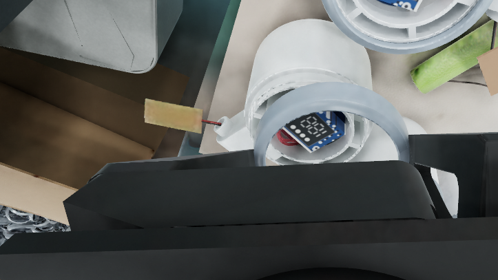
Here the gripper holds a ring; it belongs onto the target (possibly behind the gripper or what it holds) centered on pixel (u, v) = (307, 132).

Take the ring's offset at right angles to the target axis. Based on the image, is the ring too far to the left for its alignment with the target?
No

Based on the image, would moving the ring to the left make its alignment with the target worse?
No

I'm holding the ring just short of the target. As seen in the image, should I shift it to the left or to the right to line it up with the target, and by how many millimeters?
To the left, 9.9 mm

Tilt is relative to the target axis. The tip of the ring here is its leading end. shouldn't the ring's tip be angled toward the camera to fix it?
yes

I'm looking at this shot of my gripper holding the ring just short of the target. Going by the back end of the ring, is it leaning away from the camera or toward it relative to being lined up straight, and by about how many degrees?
Toward the camera, 9°

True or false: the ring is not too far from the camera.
True
